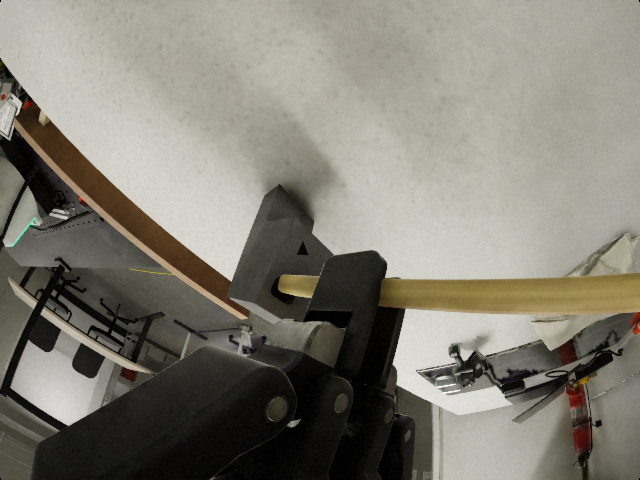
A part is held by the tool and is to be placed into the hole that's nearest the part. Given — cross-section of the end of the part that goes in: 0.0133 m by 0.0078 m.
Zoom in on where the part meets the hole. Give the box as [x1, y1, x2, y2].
[240, 220, 340, 320]
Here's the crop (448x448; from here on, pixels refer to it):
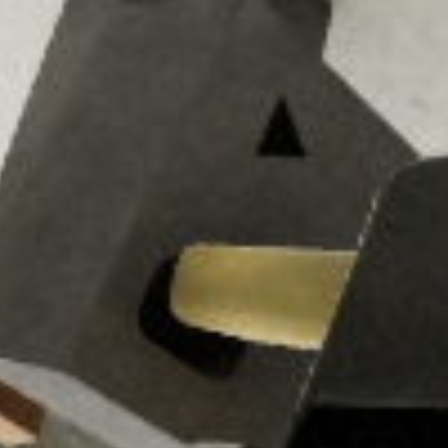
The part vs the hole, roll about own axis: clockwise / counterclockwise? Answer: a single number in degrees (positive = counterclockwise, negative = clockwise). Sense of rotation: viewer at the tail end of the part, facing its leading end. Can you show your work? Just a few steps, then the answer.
Across its leading end, its midline runs from (205, 327) to (220, 256)
Matched to the hole, that would run from (198, 324) to (228, 259)
So it's rolled about 16° counterclockwise
=> 16
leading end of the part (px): (213, 291)
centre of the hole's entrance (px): (197, 320)
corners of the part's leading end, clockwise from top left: (172, 241), (266, 269), (252, 339), (156, 315)
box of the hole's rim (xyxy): [138, 256, 252, 382]
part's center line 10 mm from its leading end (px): (278, 298)
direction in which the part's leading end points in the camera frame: [-0.69, 0.06, 0.72]
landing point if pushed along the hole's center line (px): (200, 290)
